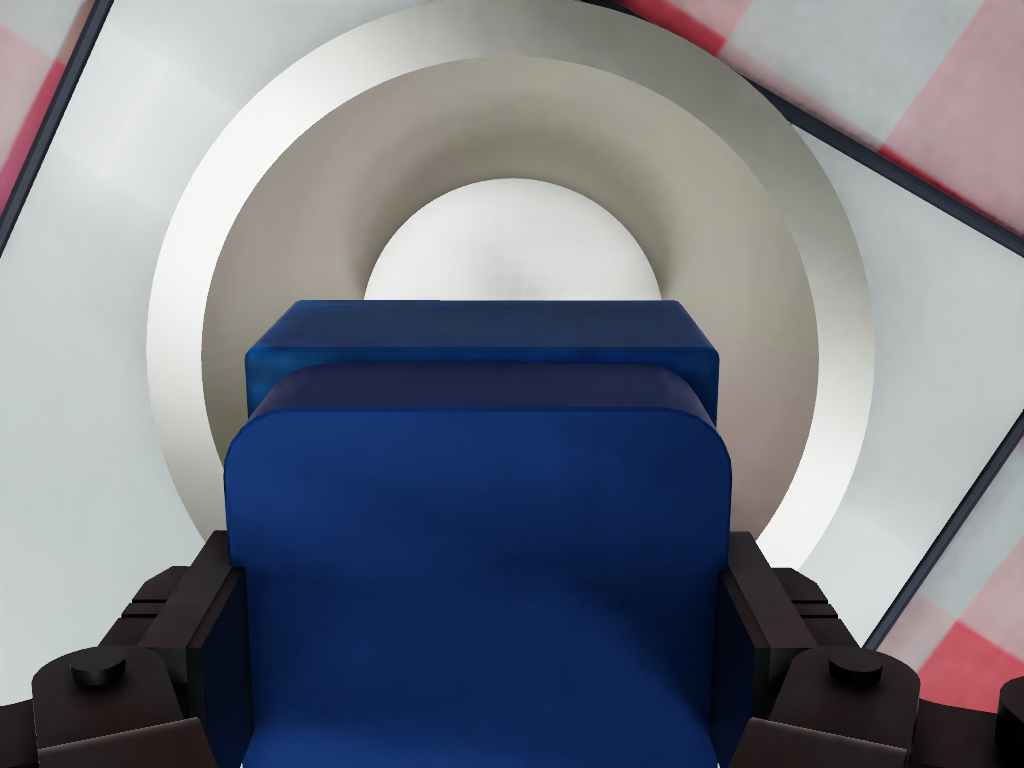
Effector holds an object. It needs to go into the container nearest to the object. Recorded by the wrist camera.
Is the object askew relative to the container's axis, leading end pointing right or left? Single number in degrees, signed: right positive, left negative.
-1
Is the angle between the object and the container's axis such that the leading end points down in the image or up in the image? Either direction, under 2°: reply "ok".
ok
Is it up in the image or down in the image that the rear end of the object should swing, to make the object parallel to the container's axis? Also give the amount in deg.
up, 1°
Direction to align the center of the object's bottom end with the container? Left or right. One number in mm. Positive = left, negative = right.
-3.0
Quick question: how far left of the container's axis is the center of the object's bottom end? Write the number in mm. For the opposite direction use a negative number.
3.0
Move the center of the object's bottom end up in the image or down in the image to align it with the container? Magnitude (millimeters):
up, 13.1 mm
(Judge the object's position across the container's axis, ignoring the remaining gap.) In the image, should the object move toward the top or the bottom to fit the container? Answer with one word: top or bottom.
top
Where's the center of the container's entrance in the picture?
(508, 376)
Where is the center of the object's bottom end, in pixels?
(488, 482)
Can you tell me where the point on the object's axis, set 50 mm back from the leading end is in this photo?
(480, 613)
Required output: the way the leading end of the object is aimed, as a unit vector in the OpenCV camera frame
[0.00, -0.25, 0.97]
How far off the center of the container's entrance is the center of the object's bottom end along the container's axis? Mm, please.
Unclear from nearly end-on: roughly 11 to 34 mm. A side view would help.
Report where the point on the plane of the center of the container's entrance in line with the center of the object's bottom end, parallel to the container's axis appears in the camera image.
(493, 443)
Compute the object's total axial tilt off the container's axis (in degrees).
1°
